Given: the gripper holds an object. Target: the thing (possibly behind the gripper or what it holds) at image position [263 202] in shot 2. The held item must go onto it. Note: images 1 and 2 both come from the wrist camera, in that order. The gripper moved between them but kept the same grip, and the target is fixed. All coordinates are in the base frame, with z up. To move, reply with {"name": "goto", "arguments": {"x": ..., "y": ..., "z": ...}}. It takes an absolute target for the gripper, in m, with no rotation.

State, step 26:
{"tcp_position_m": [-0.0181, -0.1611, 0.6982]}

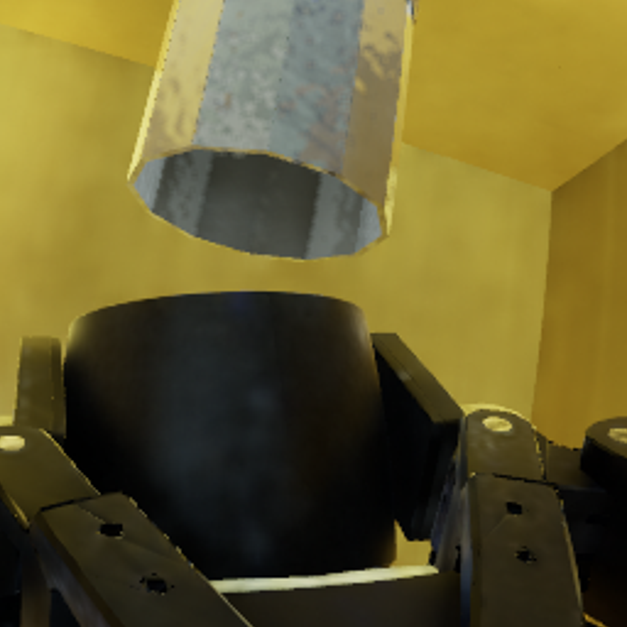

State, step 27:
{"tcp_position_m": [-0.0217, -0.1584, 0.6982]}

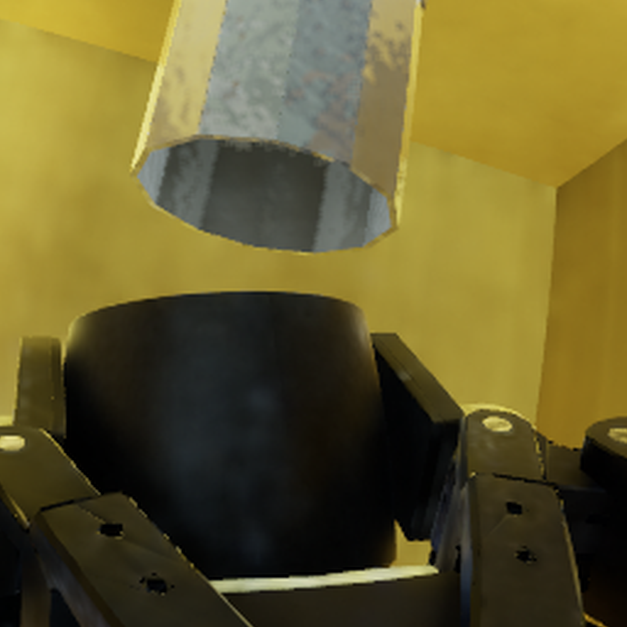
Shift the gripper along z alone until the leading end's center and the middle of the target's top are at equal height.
{"name": "goto", "arguments": {"x": -0.0217, "y": -0.1584, "z": 0.6743}}
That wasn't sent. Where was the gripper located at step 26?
[-0.0181, -0.1611, 0.6982]
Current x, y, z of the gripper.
[-0.0217, -0.1584, 0.6982]
